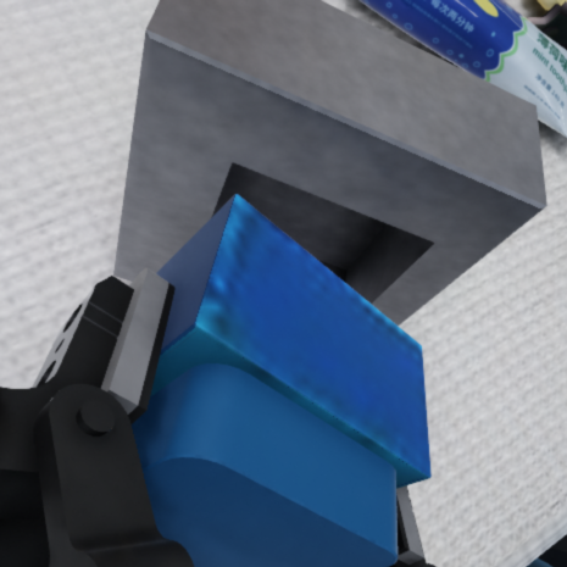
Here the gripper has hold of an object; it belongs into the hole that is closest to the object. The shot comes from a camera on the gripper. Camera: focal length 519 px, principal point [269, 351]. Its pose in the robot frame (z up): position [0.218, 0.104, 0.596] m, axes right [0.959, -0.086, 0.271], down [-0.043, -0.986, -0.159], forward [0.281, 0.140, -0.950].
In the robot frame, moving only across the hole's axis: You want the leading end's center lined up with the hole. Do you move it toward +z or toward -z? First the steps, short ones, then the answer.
Move to the right ≈ 8.4 mm, along [0.93, -0.27, 0.23]
Move away from the viewer ≈ 20.0 mm, along [0.14, -0.32, -0.94]
z: 8.4 × 0.23 + 20.0 × -0.94 = -16.9 mm
So: -z
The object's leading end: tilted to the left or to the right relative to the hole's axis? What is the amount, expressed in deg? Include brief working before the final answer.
Leading end at [253, 336]
50 mm back along its center line: [216, 512]
If it were straight, that would be at [213, 525]
The difference has a component of 2.4 px to the right
At about 4.57 px/mm, that's 2.4 / 4.57 = 0.5 mm
Its rear end leans asin(0.5 / 50) = 1° that way, so its leading end points to the left
So: left, 1°
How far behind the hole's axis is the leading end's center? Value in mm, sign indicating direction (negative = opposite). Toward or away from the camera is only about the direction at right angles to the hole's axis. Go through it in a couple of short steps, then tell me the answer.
Leading end at [253, 336], hole at [295, 265]
Gap along the axis ≈ 41.6 mm
Pushed straight in, it lands at [278, 221]
Its miss has a component of 39.7 px toward the viewer
Scale that way ≈ 1.99 px/mm
Offset = 39.7 / 1.99 = 19.9 mm
So: -19.9
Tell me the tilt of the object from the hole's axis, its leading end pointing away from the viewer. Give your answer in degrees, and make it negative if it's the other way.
12
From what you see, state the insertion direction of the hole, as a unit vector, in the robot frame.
[0.33, 0.91, -0.26]
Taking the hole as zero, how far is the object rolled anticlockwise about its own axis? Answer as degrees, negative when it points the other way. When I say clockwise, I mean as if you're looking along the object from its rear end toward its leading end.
-20
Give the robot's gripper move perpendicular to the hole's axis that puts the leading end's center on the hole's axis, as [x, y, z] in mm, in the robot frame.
[10.6, -8.6, -16.8]
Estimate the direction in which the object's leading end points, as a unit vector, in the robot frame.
[0.34, 0.82, -0.45]
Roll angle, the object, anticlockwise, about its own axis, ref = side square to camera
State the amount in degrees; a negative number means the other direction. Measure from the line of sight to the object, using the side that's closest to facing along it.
-32
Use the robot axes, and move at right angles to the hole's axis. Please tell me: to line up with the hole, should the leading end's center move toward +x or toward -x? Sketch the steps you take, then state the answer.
Move to the right ≈ 8.4 mm, along [0.93, -0.27, 0.23]
Move away from the viewer ≈ 20.0 mm, along [0.14, -0.32, -0.94]
x: 8.4 × 0.93 + 20.0 × 0.14 = 10.6 mm
So: +x
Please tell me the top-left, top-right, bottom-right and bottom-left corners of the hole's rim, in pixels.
[232, 162], [435, 242], [338, 335], [186, 283]
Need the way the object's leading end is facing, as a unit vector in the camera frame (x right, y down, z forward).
[0.14, -0.76, 0.64]
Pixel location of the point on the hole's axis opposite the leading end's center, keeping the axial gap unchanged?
[276, 373]
